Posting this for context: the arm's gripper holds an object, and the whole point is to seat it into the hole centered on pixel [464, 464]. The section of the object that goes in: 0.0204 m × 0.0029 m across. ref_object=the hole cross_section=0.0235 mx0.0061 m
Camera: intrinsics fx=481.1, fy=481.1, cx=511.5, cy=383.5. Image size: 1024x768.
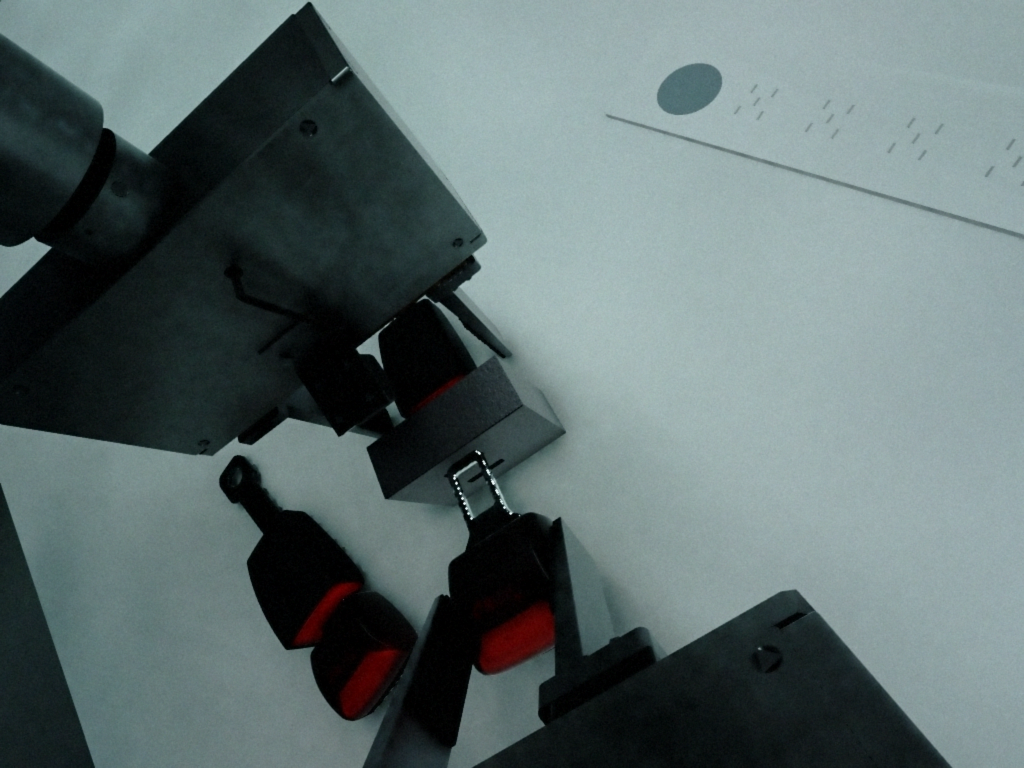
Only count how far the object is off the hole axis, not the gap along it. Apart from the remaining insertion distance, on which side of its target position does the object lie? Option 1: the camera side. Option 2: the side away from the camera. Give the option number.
1
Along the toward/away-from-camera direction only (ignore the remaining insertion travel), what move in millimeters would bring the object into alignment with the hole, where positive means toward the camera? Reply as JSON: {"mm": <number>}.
{"mm": -15.8}
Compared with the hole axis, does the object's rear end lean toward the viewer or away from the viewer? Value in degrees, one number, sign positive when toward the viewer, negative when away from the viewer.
5
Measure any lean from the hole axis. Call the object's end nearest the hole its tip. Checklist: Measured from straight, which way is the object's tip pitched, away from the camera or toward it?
The tip is pitched 5° away from the camera.
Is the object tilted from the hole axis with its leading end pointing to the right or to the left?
right
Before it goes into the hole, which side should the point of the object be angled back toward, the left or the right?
It should be angled back toward the left.
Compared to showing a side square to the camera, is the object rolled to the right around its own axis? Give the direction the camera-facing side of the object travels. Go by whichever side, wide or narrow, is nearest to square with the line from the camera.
no
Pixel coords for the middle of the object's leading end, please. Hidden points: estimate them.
x=462, y=458
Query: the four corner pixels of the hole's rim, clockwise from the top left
x=442, y=476, x=479, y=451, x=485, y=453, x=448, y=477
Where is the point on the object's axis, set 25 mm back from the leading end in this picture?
x=482, y=505
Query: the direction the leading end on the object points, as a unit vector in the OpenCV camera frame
[-0.40, -0.74, 0.53]
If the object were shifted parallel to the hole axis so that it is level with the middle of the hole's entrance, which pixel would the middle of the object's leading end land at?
x=460, y=453
